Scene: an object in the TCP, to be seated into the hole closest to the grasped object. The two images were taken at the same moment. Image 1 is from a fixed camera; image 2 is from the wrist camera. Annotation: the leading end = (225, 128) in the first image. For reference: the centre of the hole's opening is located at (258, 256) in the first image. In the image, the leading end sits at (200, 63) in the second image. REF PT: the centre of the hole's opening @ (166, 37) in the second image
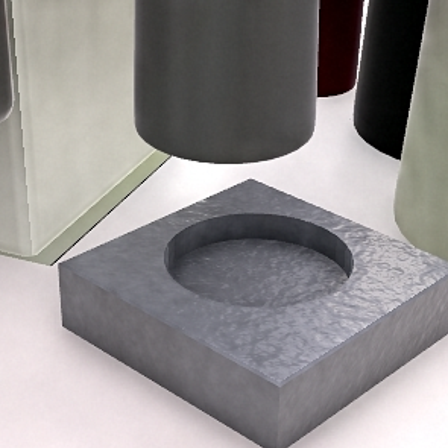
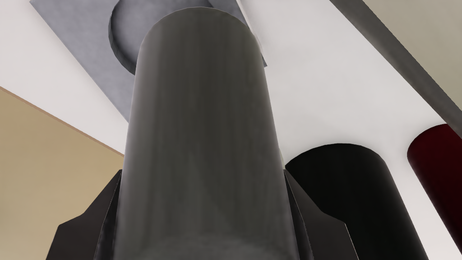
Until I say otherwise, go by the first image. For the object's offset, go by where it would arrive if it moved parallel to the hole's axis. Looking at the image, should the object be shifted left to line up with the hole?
No
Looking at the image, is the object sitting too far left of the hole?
Yes
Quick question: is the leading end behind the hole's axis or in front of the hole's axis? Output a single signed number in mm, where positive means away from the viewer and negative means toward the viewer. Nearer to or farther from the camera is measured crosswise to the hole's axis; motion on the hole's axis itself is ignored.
15
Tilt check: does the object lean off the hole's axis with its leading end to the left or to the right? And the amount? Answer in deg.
0°
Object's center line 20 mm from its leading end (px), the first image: (226, 72)
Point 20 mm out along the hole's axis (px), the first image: (260, 205)
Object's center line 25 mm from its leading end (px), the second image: (201, 91)
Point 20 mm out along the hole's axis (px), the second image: (165, 54)
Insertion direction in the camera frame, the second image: [-0.08, -0.63, 0.77]
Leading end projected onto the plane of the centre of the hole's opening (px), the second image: (198, 27)
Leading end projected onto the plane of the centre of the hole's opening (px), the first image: (222, 234)
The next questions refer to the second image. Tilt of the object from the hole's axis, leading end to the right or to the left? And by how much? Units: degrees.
1° right
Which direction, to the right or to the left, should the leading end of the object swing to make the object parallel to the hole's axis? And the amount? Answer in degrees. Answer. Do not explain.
1° left
